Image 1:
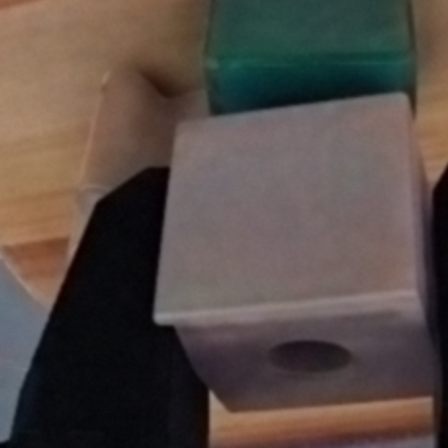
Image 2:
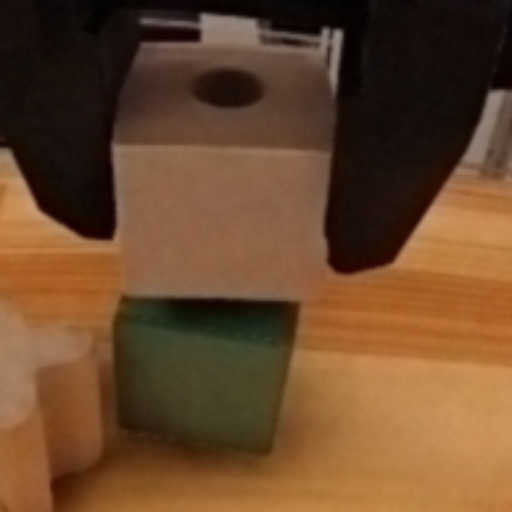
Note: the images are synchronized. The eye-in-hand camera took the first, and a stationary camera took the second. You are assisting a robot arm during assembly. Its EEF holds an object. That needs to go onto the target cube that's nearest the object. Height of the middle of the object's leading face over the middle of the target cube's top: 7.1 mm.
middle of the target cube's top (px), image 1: [312, 137]
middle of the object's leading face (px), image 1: [313, 169]
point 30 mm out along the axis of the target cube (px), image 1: [312, 312]
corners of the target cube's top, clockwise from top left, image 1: [199, 62], [418, 57], [411, 201], [223, 205]
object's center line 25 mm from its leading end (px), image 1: [311, 334]
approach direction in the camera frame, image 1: [-0.07, -0.73, 0.68]
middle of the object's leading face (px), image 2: [221, 238]
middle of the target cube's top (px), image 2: [216, 274]
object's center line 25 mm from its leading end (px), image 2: [226, 113]
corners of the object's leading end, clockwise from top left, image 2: [133, 182], [306, 187], [320, 305], [122, 299]
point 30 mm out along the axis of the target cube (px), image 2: [229, 119]
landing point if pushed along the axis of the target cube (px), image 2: [218, 271]
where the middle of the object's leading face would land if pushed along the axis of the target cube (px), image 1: [313, 132]
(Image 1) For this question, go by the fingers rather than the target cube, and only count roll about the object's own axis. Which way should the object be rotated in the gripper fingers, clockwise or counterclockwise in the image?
Clockwise
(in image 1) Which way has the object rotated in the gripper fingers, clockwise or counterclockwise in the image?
Counterclockwise
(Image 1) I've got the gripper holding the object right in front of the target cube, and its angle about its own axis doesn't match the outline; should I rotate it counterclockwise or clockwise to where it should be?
Rotate it 10.2° clockwise.
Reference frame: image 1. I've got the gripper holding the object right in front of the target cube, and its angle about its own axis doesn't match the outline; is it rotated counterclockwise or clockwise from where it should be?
It's rotated 10.2° counterclockwise from where it should be.
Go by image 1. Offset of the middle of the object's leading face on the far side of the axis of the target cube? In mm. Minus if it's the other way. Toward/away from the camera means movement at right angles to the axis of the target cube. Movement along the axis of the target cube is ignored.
-1
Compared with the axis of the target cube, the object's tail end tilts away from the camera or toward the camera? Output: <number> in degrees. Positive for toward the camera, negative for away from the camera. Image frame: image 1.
-6.3
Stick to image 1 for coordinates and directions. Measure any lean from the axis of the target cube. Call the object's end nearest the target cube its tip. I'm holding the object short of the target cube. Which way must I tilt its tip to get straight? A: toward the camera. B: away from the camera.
B
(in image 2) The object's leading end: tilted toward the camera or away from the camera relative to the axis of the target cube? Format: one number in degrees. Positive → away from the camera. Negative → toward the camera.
6.1
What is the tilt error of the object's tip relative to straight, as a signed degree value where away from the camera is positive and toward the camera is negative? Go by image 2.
+6.1°
